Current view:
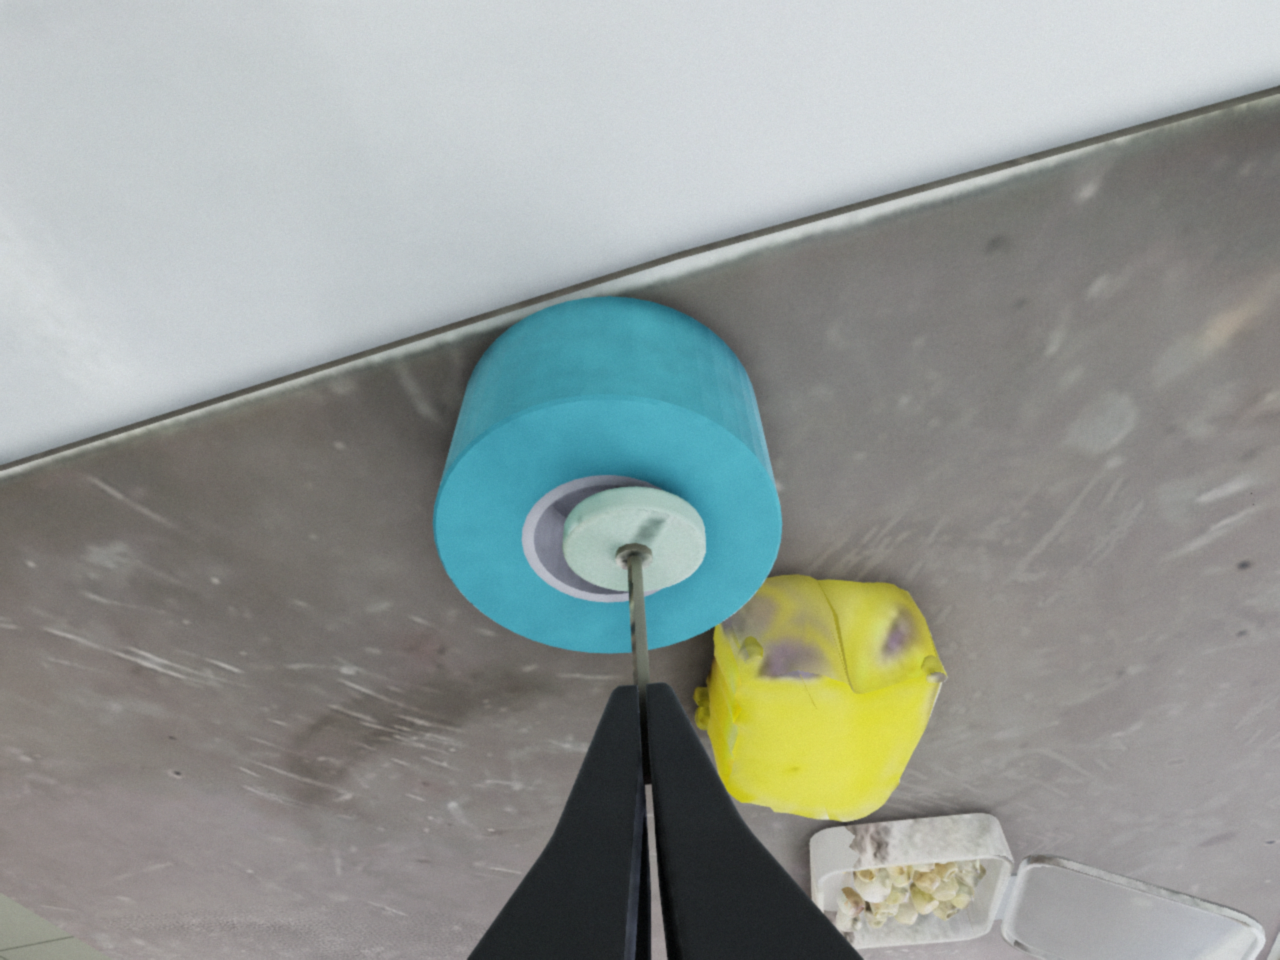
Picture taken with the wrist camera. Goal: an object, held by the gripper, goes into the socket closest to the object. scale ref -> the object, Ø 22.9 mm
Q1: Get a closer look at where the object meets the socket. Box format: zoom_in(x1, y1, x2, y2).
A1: zoom_in(410, 340, 860, 790)
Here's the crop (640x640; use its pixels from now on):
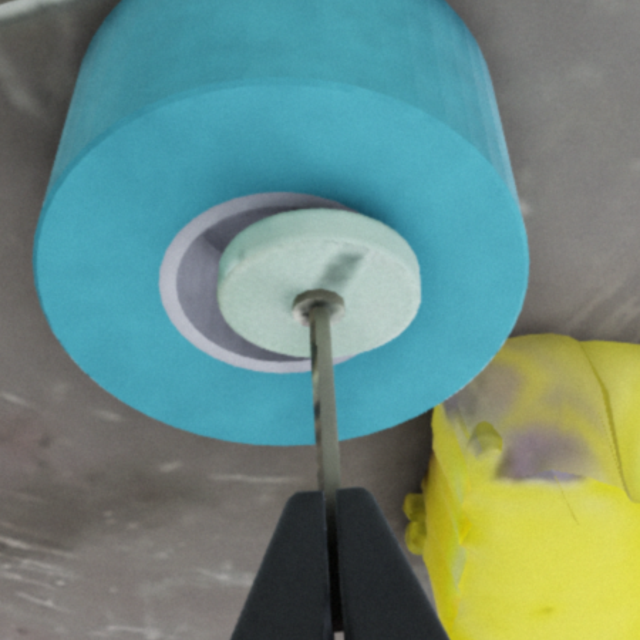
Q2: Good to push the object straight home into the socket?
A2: No. Tilt the object's tail end 11 degrees toward the viewer, pivoting on its leading end. Shift the object 4 mm to the left and 5 mm away from the viewer. Then push it straight in.
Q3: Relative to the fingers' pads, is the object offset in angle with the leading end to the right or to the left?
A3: right
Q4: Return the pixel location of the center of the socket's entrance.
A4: (282, 288)
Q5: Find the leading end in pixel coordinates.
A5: (319, 270)
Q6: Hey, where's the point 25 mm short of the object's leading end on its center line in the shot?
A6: (318, 468)
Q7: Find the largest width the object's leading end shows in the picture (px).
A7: 200 px
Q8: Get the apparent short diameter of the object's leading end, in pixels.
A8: 121 px
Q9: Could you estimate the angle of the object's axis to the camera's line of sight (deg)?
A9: 53 degrees
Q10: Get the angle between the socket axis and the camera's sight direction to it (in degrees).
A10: 43 degrees
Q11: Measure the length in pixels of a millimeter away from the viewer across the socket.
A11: 6.2
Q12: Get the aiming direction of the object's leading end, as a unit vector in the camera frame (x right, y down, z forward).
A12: [0.00, -0.76, 0.65]
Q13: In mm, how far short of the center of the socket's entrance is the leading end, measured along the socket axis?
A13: 3 mm
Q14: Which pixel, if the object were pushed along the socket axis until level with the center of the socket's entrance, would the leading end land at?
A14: (318, 254)
